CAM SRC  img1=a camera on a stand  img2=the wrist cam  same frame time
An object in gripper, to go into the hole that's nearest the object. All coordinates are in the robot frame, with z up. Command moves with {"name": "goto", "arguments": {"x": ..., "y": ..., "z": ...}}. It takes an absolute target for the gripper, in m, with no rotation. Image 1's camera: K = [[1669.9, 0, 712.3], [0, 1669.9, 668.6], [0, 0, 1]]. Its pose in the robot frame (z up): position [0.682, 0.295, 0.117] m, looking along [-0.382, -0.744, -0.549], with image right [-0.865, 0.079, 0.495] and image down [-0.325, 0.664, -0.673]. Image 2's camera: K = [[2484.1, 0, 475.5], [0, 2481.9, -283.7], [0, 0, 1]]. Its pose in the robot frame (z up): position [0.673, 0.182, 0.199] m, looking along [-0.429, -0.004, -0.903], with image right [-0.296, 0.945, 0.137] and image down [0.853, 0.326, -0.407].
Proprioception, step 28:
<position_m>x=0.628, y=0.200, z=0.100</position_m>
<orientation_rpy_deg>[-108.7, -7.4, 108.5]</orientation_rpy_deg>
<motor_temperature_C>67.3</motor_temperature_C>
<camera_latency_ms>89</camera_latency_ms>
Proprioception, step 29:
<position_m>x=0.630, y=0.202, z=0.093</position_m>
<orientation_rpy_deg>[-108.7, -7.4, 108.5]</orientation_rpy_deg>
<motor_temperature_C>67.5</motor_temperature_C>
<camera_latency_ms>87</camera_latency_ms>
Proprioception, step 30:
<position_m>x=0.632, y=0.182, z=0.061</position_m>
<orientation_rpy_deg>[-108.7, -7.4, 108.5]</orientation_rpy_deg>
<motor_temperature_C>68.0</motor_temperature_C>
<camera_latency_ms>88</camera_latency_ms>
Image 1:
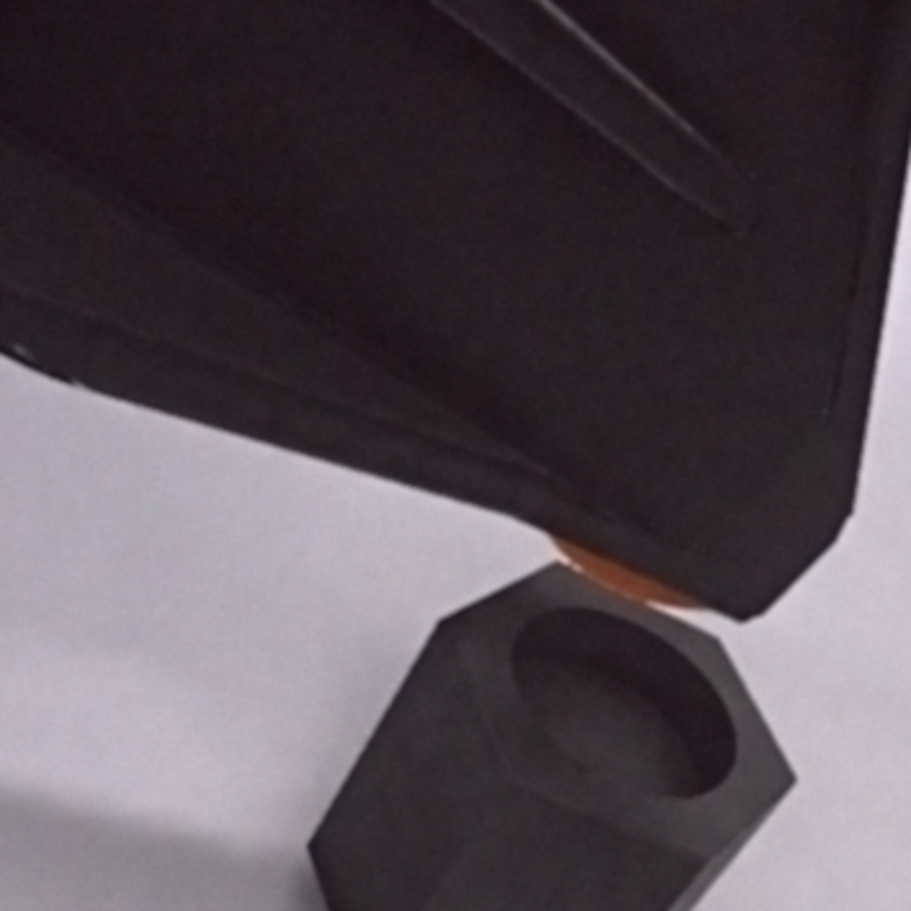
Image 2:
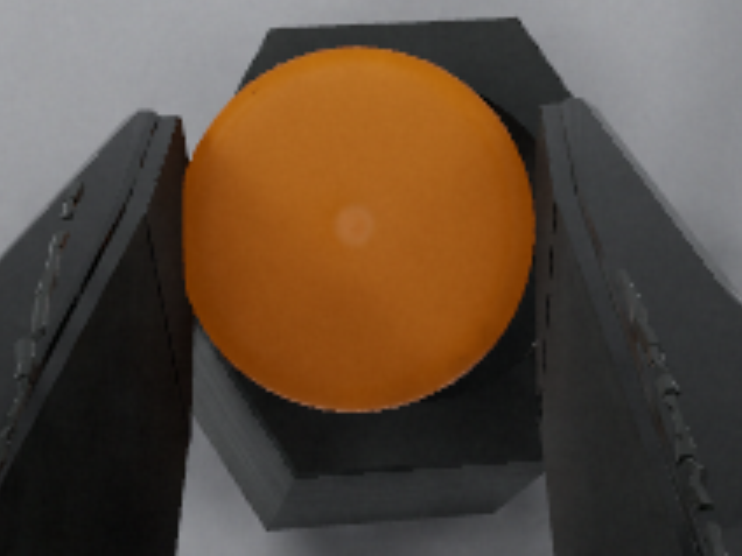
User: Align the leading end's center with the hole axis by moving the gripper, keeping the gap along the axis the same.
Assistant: {"name": "goto", "arguments": {"x": 0.628, "y": 0.186, "z": 0.061}}

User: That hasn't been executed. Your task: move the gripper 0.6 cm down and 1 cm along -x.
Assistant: {"name": "goto", "arguments": {"x": 0.622, "y": 0.182, "z": 0.055}}

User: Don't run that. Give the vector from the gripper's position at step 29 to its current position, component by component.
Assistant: x=0.002, y=-0.020, z=-0.032
